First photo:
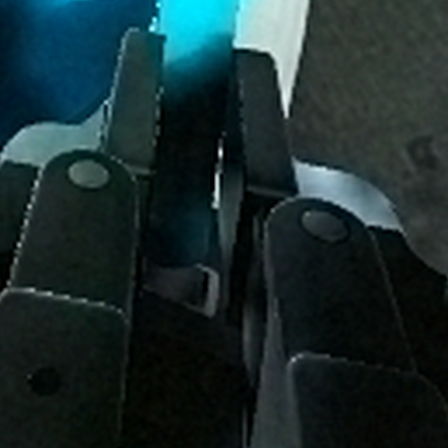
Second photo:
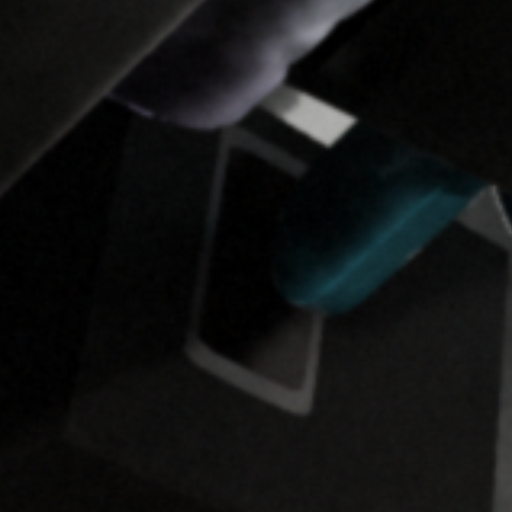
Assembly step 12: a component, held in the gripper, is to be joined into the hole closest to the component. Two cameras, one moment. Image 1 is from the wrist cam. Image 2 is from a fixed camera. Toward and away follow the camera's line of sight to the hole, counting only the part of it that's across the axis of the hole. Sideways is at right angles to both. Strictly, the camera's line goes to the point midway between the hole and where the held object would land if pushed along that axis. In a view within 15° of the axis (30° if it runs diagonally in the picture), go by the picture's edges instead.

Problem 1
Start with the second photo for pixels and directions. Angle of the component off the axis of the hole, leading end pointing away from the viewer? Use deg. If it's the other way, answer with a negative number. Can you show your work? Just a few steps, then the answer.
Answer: Leading end at x=285, y=278
10 mm back along its center line: x=376, y=194
If it were straight, that would be at x=377, y=212
The difference has a component of 12.0 px away from the viewer
At about 9.12 px/mm, that's 12.0 / 9.12 = 1.3 mm
Its tail end leans asin(1.3 / 10) = 7° that way, so its leading end points toward the viewer
=> -7
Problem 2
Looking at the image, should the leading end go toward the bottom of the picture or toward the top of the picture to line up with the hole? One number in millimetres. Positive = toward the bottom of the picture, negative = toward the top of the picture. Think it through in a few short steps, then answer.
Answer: Leading end at x=285, y=278, hole at x=265, y=266
Gap along the axis ≈ 1.4 mm
Pushed straight in, it lands at x=272, y=287
Its miss has a component of 21.2 px toward the bottom of the picture
Scale that way ≈ 14.07 px/mm
Offset = 21.2 / 14.07 = 1.5 mm
=> -1.5
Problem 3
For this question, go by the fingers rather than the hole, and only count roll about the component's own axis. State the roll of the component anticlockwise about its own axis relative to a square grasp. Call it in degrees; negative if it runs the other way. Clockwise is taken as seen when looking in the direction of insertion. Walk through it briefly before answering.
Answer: Across its leading end, its midline runs from x=266, y=269 to x=303, y=286
Square in the fingers, that would run from x=266, y=270 to x=303, y=285
So it's rolled about 1° clockwise
=> -1
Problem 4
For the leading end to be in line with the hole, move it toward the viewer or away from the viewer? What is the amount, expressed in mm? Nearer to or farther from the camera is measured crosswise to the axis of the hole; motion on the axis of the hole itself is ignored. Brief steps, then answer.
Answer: The second photo: leading end at x=285, y=278, hole at x=265, y=266
The first photo: leading end at x=168, y=263, hole at x=157, y=269
Let g be the gap along the axis, d the offset away from the second photo's camera, and s the offset downward in the second photo
s ≈ 1.5 mm
In the second photo it looks 0.5 mm out along the axis: 0.76 g + 0.66 d = 0.5
In the first photo it looks 1.4 mm across the axis (right is positive): -0.86 d + 0.5 s = 1.4
Solving: g = 1.3 mm, d = -0.8 mm
=> 0.8 mm away
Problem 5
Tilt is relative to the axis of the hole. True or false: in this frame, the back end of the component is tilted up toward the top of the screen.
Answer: True
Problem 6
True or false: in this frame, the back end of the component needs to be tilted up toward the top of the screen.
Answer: False
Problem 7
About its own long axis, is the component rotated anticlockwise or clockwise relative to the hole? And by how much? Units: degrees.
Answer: 5 degrees anticlockwise
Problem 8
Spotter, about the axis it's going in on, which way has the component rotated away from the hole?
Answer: Counterclockwise
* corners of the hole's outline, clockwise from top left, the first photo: x=113, y=232, x=210, y=272, x=205, y=310, x=102, y=267
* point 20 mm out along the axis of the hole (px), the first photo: x=187, y=179
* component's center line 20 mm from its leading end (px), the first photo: x=179, y=167
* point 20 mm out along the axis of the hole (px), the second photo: x=451, y=130
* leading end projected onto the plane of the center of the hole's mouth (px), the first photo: x=166, y=270
